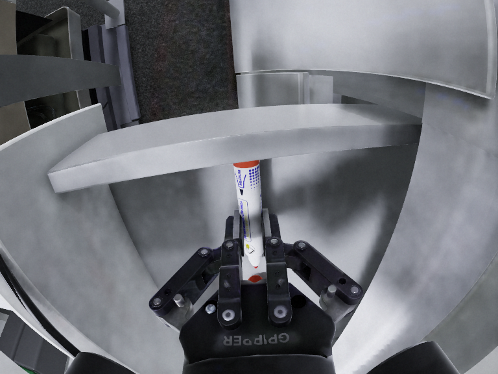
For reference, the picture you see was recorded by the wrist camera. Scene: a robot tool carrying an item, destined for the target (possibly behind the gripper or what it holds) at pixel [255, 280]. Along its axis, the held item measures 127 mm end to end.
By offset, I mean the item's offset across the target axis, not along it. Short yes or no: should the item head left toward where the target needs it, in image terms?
Yes
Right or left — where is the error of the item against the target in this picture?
Right
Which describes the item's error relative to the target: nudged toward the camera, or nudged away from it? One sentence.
It's nudged toward the camera.
